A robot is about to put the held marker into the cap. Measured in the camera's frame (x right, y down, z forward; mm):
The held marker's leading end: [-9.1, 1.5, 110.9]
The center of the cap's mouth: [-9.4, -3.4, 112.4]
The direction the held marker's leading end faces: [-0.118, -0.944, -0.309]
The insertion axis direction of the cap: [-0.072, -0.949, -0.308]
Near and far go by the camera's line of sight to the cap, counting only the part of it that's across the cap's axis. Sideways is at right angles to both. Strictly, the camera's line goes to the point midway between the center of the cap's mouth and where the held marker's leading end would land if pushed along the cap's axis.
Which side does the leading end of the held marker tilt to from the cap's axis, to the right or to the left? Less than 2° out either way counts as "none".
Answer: Left
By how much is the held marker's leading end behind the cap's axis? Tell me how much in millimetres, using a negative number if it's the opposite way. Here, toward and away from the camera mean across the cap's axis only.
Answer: -3.0
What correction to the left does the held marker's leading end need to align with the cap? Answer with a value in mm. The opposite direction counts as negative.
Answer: -0.4
